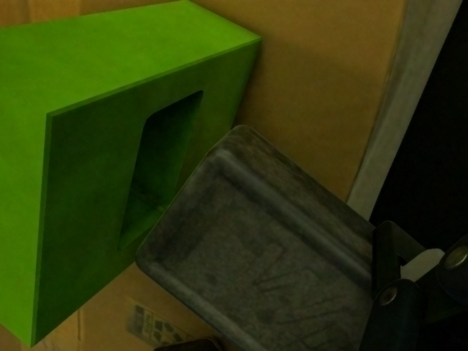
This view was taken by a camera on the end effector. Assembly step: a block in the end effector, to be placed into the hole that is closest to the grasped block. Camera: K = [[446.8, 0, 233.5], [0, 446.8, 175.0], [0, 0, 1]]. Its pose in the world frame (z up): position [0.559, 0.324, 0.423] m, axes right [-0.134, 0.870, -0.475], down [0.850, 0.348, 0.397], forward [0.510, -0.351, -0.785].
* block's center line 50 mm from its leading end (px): (306, 285)
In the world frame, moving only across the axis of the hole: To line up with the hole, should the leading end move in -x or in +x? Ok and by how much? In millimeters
+x, 2.5 mm
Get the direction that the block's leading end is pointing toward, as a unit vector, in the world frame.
[-0.44, -0.89, 0.14]
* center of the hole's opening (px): (159, 173)
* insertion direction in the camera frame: [-0.83, -0.50, 0.25]
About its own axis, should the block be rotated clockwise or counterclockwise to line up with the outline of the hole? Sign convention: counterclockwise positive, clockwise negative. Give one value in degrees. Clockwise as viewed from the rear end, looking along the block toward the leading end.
+11
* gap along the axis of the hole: 11.0 mm
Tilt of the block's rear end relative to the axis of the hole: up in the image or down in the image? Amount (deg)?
down, 6 deg
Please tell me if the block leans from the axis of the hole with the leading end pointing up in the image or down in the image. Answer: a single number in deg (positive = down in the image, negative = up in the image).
-6
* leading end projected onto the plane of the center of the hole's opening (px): (156, 170)
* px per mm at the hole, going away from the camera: 1.2
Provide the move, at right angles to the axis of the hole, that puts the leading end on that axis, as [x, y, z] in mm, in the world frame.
[2.5, -0.5, -2.3]
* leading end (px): (183, 187)
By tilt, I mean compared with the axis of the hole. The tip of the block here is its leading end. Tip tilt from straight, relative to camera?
16° toward the camera.
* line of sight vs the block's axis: 87 deg
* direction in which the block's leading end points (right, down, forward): [-0.78, -0.63, -0.02]
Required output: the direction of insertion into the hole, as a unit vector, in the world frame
[-0.19, -0.98, 0.00]
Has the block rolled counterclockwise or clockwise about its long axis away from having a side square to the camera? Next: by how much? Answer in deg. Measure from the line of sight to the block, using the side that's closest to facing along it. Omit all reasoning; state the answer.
counterclockwise, 31 deg
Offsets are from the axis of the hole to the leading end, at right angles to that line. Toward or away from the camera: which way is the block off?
Toward the camera
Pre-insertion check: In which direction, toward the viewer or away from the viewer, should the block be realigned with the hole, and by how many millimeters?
Away from the viewer, 3.4 mm
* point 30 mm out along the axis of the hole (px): (234, 221)
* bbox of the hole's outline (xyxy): [115, 88, 205, 254]
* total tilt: 17 deg
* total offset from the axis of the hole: 3.4 mm
